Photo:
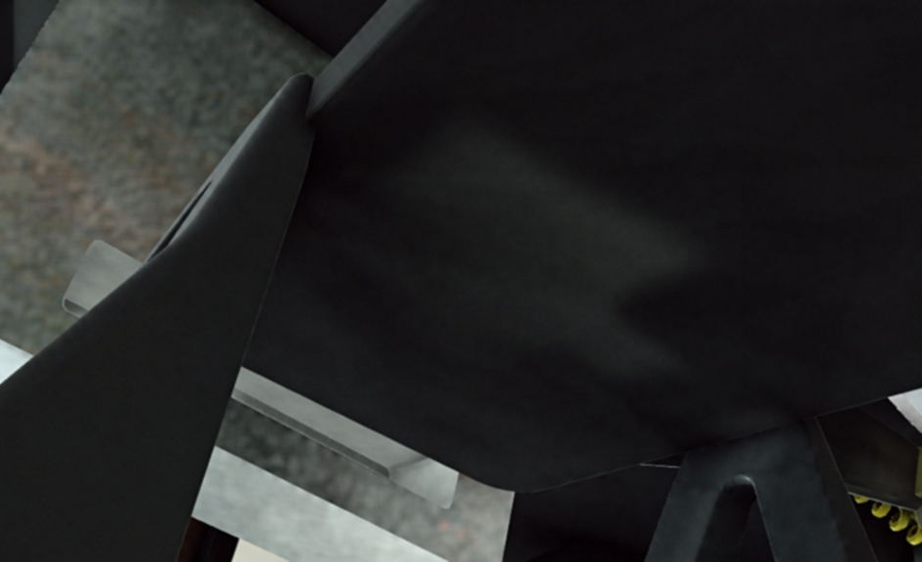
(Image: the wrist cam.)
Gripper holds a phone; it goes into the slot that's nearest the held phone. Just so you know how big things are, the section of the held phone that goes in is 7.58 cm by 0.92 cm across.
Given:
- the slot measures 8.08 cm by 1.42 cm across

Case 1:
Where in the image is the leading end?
(339, 389)

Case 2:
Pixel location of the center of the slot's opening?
(284, 383)

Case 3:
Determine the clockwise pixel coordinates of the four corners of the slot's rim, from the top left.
(94, 236), (464, 444), (450, 511), (58, 306)

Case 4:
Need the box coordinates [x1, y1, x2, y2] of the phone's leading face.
[144, 273, 504, 492]

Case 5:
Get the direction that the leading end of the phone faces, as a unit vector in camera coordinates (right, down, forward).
[-0.52, 0.33, 0.79]

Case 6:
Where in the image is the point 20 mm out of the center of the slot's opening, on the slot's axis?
(346, 351)

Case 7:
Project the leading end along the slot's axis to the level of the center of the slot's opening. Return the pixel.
(300, 407)

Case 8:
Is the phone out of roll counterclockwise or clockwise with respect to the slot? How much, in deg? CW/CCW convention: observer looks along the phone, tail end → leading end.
0.3° counterclockwise

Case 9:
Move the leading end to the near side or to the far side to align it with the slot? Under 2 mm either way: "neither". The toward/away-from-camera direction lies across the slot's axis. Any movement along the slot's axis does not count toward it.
neither

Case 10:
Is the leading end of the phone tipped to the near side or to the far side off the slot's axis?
far side
